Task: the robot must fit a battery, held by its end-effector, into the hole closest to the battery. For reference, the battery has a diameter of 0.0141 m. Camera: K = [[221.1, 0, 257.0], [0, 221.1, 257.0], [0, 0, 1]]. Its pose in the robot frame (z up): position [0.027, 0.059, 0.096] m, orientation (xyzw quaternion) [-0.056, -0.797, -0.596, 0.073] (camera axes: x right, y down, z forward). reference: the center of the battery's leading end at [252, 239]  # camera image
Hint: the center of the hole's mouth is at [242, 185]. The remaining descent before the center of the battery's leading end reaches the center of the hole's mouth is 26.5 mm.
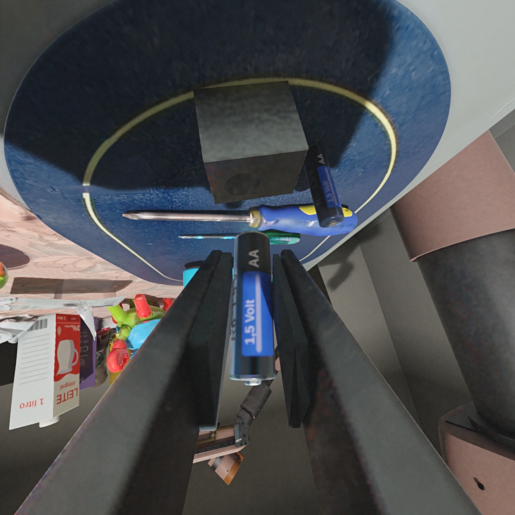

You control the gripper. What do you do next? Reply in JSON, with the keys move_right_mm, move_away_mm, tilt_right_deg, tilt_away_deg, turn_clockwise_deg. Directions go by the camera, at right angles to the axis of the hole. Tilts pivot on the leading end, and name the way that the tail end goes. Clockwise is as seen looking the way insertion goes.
{"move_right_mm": 0.4, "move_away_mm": 1.5, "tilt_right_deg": 9, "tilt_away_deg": 10, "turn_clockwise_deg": 0}

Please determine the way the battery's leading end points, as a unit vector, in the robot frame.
[-0.17, 0.16, -0.97]

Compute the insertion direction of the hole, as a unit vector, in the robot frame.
[0.00, 0.00, -1.00]

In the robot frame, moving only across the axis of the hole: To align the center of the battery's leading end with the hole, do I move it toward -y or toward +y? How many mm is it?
+y, 1.5 mm

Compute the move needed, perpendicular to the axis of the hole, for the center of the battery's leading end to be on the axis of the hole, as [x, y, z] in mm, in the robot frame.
[-0.4, 1.5, 0.0]

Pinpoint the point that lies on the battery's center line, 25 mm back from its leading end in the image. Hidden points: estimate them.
[252, 301]

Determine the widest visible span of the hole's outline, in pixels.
36 px

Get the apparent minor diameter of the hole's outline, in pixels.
22 px

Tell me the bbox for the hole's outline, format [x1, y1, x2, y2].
[224, 173, 260, 195]

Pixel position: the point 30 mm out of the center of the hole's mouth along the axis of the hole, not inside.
[255, 248]

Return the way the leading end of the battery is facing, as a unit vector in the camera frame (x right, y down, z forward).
[-0.01, -0.90, 0.43]

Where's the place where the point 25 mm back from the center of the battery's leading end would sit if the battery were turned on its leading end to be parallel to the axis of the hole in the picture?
[264, 301]

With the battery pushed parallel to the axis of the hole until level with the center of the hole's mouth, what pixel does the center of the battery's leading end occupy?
[241, 183]
